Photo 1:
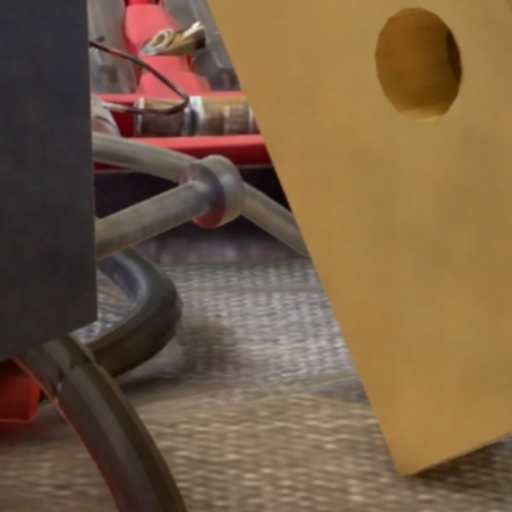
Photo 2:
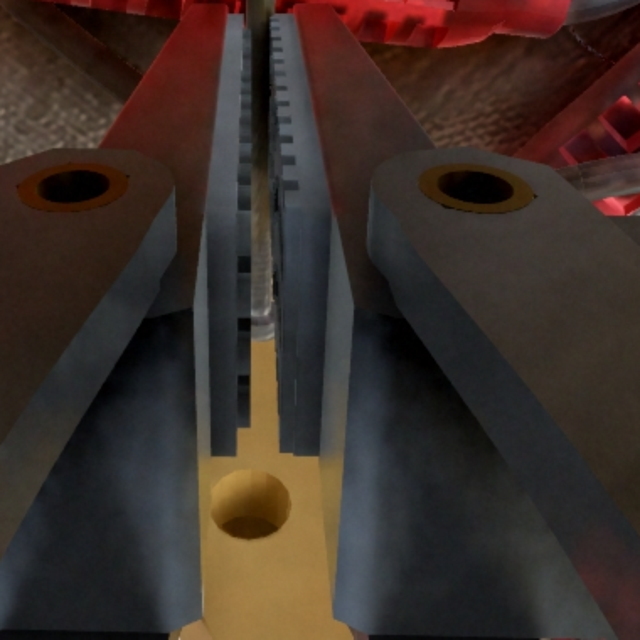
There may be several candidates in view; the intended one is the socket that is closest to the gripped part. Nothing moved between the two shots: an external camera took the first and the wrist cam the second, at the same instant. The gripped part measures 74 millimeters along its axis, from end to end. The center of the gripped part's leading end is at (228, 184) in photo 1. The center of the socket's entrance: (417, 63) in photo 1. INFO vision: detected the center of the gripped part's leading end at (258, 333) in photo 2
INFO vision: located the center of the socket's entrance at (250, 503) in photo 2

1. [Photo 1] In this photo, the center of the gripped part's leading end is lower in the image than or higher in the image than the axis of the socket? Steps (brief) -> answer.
Leading end at (228, 184), socket at (417, 63)
Gap along the axis ≈ 27.1 mm
Pushed straight in, it lands at (412, 137)
Its miss has a component of 71.1 px down in the image
Scale that way ≈ 9.21 px/mm
Offset = 71.1 / 9.21 = 7.7 mm
Answer: lower

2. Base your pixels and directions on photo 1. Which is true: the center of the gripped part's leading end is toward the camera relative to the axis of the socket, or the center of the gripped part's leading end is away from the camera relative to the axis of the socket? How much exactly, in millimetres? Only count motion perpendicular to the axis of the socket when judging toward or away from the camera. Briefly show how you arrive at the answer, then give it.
Photo 1: leading end at (228, 184), socket at (417, 63)
Photo 2: leading end at (258, 333), socket at (250, 503)
Let g be the gap along the axis, d the offset away from photo 1's camera, and s the offset downward in photo 1
s ≈ 7.7 mm
In photo 1 it looks 21.2 mm out along the axis: 0.7 g + 0.72 d - 0.02 s = 21.2
In photo 2 it looks 0.3 mm across the axis (right is positive): 0.93 d - 0.37 s = 0.3
Solving: g = 27.0 mm, d = 3.4 mm
Answer: 3.4 mm away

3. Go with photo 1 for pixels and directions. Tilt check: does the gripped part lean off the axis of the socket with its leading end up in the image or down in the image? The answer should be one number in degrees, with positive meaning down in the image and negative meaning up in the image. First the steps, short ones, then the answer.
Leading end at (228, 184)
10 mm back along its center line: (154, 216)
If it were straight, that would be at (151, 203)
The difference has a component of 12.9 px down in the image
At about 10.27 px/mm, that's 12.9 / 10.27 = 1.3 mm
Its tail end leans asin(1.3 / 10) = 7° that way, so its leading end points up in the image
Answer: -7

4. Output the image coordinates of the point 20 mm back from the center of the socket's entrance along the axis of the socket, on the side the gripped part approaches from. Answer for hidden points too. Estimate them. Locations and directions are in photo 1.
(283, 92)

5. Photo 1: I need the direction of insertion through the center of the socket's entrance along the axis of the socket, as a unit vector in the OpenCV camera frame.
[0.72, -0.15, 0.68]

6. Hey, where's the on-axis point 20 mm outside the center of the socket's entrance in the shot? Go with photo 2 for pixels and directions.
(253, 411)

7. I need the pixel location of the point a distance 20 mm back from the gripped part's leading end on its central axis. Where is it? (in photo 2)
(259, 211)

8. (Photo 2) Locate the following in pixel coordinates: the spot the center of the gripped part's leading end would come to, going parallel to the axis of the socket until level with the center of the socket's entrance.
(253, 459)
